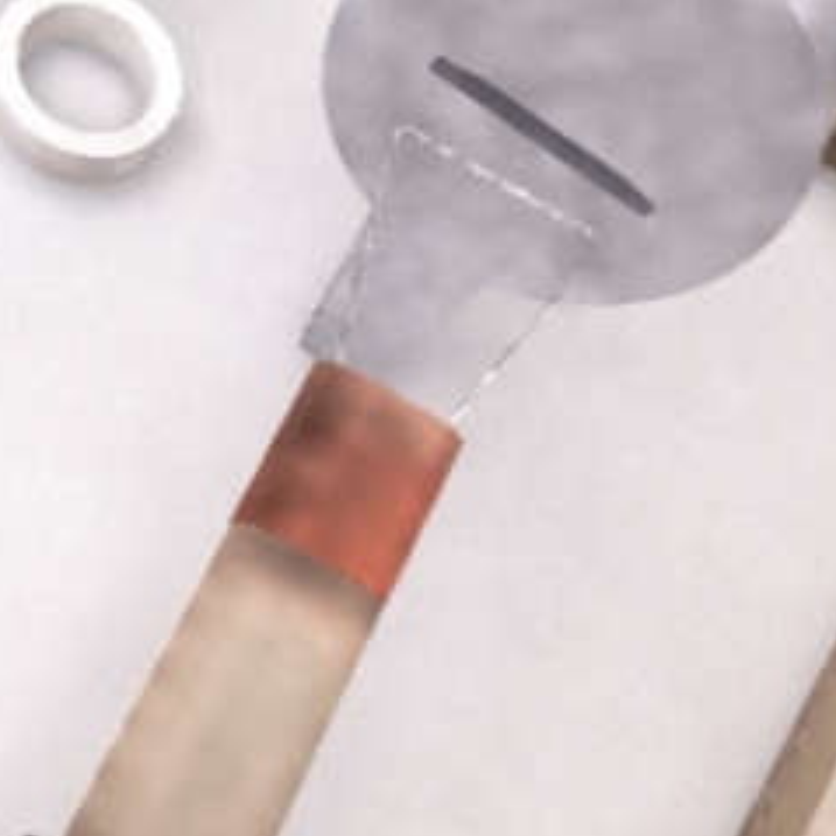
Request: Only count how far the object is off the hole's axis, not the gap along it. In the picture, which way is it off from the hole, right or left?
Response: left
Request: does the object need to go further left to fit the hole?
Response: no
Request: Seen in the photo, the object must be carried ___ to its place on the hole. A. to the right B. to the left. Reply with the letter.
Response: A
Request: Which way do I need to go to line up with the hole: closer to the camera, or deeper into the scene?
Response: Closer to the camera.
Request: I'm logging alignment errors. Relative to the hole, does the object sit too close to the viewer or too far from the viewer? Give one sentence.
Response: It sits too far from the viewer.
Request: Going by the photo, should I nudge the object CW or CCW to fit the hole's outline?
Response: Nudge it 6° CW.
